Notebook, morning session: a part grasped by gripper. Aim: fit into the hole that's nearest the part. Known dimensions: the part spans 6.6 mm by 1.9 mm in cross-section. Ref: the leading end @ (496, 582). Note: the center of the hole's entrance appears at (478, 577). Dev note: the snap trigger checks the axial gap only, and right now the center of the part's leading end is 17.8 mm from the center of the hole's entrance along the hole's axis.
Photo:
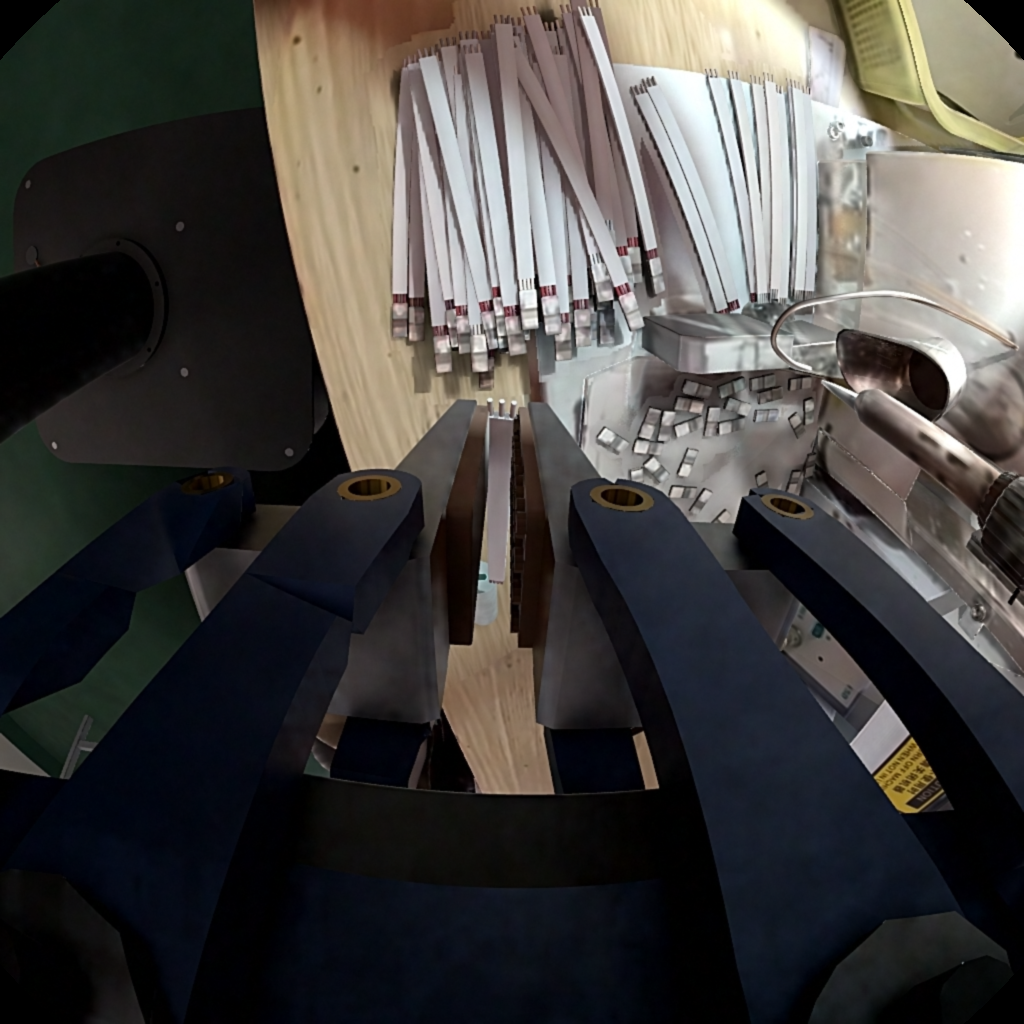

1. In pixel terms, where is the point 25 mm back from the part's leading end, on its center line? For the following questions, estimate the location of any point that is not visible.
(496, 560)
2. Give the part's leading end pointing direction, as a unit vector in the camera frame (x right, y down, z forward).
[-0.04, 0.45, 0.89]
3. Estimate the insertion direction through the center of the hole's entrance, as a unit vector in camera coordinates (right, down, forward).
[-0.02, 0.49, 0.87]
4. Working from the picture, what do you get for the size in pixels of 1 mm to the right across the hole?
2.2
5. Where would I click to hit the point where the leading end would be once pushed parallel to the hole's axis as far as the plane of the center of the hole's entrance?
(496, 596)
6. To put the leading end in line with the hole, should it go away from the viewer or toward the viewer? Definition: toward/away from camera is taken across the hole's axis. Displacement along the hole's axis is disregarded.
Away
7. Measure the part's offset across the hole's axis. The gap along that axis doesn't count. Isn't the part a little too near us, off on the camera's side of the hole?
Yes
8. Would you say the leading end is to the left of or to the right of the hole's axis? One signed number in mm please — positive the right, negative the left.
7.4
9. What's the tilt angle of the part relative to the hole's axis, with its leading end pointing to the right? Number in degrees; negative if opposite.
-1.2
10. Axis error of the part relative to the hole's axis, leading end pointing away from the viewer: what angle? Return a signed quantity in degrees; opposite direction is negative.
2.4
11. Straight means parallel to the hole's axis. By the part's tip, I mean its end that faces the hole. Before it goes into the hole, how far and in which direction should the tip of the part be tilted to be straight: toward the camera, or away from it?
2.4° toward the camera
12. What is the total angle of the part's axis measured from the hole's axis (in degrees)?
2.7
